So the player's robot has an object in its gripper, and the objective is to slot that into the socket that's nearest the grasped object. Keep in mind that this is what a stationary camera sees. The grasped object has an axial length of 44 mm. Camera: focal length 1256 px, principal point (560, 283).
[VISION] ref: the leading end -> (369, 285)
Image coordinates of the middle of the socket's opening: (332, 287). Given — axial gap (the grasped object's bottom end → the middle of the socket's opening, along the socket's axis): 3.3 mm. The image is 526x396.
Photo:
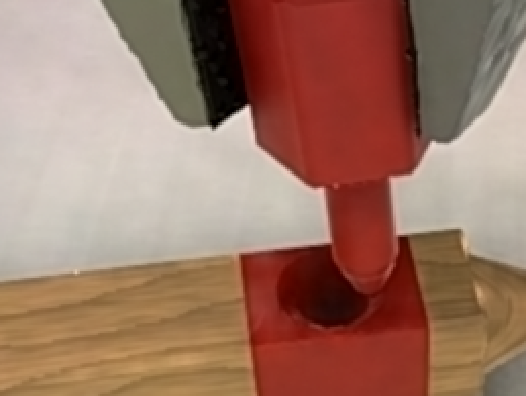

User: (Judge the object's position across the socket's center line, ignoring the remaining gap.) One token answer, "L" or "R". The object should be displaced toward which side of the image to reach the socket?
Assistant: L

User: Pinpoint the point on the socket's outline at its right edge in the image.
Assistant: (382, 285)

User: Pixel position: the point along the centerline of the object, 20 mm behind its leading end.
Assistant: (353, 148)

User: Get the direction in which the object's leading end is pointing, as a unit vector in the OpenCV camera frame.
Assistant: [-0.03, 0.69, 0.72]

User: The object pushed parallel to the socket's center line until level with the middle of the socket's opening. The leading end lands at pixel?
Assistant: (369, 304)

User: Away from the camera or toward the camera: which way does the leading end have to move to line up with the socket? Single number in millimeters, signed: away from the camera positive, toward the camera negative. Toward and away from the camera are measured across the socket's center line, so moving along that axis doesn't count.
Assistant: 3

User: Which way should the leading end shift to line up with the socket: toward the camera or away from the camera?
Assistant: away

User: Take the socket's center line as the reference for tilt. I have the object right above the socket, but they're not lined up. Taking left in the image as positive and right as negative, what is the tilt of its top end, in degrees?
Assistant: 3°

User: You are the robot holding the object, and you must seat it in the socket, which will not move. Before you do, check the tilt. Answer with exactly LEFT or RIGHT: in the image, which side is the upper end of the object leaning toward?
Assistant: LEFT

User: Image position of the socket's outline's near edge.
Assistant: (333, 325)
